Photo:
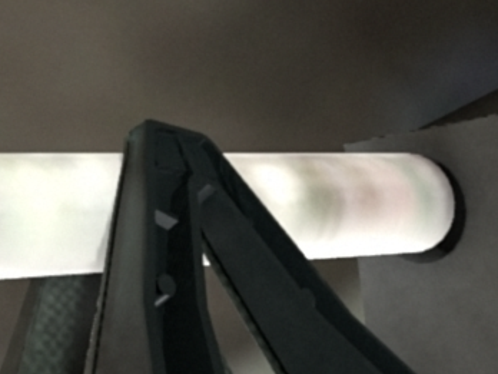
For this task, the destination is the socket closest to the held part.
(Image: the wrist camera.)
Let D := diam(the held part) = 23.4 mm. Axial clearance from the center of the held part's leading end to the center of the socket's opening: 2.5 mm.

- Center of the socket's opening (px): (417, 208)
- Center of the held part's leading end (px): (410, 202)
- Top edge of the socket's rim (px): (412, 154)
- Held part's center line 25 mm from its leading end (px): (355, 203)
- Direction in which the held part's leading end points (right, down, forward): [0.66, 0.14, 0.74]
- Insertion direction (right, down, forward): [0.71, 0.13, 0.69]
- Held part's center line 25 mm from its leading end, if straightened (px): (349, 203)
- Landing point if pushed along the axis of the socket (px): (415, 202)
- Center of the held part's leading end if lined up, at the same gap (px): (411, 208)

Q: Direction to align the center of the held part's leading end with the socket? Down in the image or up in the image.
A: Down

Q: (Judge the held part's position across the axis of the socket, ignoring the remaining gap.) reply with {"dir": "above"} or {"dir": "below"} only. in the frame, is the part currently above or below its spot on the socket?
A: {"dir": "above"}

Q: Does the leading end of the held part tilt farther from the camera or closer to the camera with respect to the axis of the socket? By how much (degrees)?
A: 4° farther

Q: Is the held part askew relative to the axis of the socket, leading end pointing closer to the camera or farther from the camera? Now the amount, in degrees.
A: 4° farther

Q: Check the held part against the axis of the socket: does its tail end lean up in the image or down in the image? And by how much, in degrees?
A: 0°
